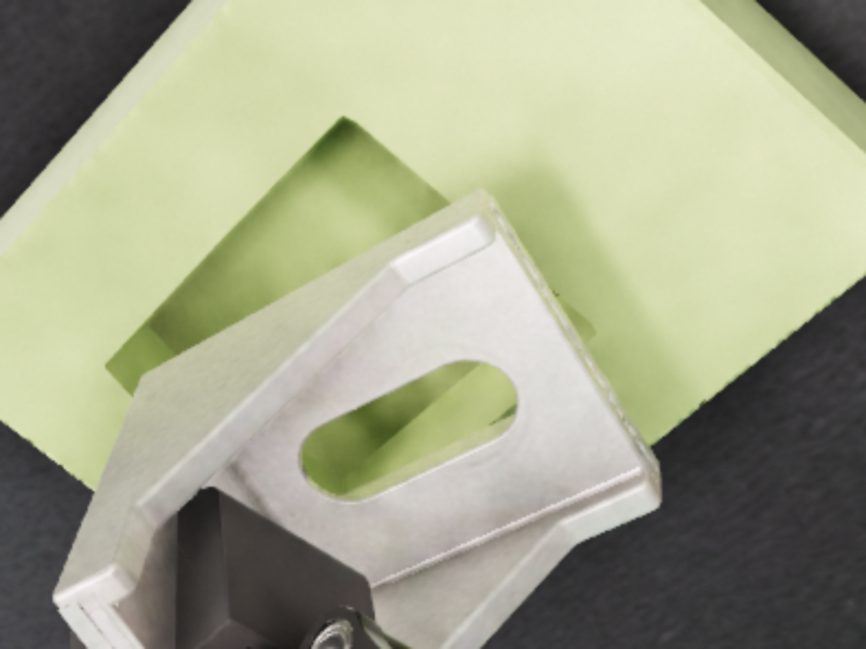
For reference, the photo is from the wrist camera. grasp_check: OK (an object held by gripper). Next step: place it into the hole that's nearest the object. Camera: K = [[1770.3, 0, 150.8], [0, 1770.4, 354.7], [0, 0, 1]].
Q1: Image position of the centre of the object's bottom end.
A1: x=391, y=410

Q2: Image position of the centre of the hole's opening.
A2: x=335, y=354

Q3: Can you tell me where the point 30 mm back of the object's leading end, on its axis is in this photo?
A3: x=372, y=584

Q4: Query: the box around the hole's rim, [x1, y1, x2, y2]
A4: [87, 112, 600, 563]

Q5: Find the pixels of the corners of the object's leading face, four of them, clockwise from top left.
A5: x=221, y=454, x=533, y=299, x=573, y=363, x=262, y=511

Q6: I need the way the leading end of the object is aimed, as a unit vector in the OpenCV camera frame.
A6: [0.17, -0.47, 0.87]

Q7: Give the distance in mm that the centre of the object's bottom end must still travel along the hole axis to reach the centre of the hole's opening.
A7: 16 mm

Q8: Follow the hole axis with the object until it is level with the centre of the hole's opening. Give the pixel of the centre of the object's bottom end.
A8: x=397, y=332

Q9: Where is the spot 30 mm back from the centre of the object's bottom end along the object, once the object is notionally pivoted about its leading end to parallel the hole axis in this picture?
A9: x=377, y=592

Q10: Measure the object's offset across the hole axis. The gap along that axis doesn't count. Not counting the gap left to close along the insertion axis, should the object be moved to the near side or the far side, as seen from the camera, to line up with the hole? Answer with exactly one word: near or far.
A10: far

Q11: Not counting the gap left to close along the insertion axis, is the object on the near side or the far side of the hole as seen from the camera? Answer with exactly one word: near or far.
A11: near

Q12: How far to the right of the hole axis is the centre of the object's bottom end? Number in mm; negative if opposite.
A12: 6

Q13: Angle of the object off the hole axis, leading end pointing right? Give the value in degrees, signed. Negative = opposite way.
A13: 1

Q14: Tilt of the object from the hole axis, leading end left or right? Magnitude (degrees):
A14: Right, 1 deg

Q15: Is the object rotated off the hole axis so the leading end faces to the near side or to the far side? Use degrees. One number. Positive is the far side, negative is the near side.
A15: 1

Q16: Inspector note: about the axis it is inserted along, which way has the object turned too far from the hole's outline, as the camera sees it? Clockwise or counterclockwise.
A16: clockwise
